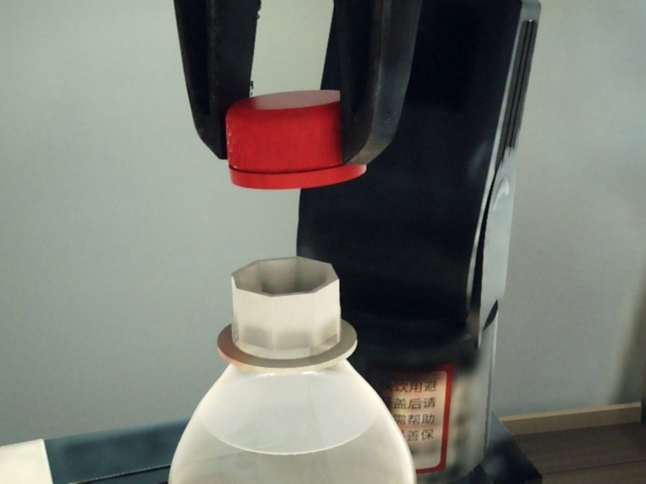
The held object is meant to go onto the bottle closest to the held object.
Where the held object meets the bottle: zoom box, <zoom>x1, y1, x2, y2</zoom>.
<zoom>170, 80, 490, 400</zoom>
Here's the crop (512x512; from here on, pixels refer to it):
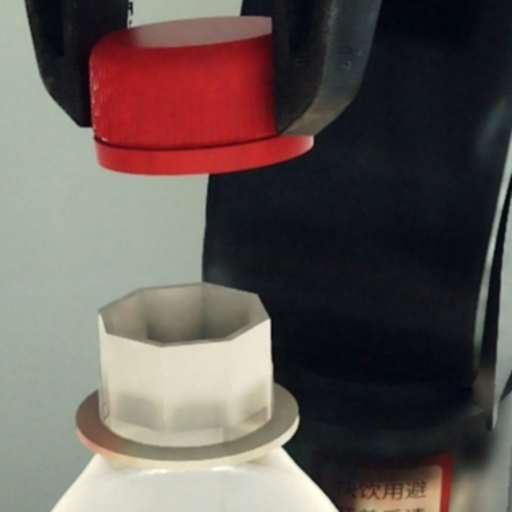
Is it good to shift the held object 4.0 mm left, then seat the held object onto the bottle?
No. Tilt the held object's top 3° right and 6° towards the camera, pivoting on its lower end. Then make that move, and guide it straight on.
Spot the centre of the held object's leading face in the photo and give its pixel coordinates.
(205, 150)
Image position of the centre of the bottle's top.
(183, 313)
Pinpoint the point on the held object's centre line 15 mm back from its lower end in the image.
(195, 45)
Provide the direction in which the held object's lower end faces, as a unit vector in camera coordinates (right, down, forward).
[0.08, 0.96, 0.26]
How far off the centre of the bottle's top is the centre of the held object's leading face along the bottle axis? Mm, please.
25.1 mm
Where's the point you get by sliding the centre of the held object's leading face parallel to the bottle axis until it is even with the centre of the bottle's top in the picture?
(210, 314)
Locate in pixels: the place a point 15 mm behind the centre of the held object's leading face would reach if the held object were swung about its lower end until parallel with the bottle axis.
(201, 47)
